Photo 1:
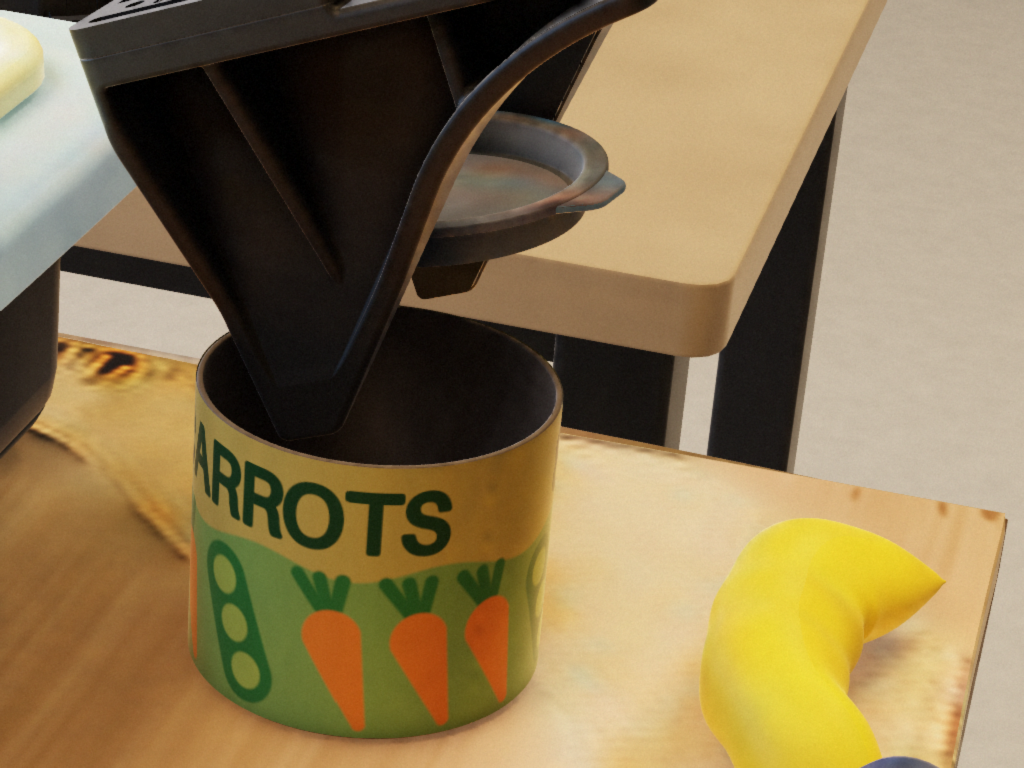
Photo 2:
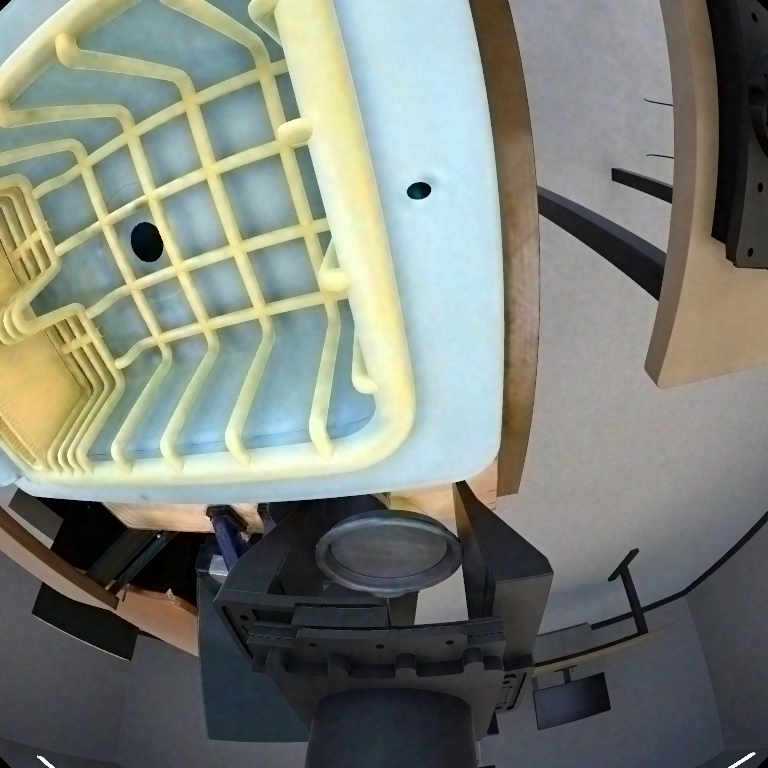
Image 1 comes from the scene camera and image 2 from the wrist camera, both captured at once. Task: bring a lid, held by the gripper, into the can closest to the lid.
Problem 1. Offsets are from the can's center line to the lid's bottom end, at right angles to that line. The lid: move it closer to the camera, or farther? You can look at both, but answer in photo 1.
Closer
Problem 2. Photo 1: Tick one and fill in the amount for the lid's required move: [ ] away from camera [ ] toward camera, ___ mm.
Toward camera, 31 mm
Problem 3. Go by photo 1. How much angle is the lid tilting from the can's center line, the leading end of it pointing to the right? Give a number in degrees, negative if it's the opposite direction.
7
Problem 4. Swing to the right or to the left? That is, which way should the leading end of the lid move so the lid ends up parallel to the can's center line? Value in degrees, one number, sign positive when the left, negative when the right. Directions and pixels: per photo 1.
7
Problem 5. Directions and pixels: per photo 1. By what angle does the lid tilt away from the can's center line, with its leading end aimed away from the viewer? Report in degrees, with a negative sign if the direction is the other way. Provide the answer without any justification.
-3
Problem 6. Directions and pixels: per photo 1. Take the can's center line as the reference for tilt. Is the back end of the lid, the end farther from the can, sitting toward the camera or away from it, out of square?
Away from it
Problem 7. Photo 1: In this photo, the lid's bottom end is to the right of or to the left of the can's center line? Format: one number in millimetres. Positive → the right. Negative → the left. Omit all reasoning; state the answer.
6
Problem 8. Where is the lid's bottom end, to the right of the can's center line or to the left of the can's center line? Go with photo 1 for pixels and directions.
Right
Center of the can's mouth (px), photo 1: (380, 381)
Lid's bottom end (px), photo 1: (426, 210)
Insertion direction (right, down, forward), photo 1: [-0.08, 0.89, 0.44]
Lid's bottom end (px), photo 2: (389, 547)
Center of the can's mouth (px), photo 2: (328, 519)
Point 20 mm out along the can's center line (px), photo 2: (325, 553)
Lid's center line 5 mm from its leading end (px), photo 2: (389, 556)
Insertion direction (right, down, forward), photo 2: [-0.01, -0.63, 0.78]
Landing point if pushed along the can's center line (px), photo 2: (388, 511)
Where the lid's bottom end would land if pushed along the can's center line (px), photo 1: (419, 309)
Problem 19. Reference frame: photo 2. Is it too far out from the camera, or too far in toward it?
Too far in toward the camera, 10 mm.
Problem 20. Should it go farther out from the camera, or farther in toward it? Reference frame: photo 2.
Farther out from the camera, 10 mm.
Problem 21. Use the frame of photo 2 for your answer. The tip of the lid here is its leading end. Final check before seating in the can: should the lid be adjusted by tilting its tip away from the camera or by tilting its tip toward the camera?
It should be adjusted by tilting its tip 7° toward the camera.
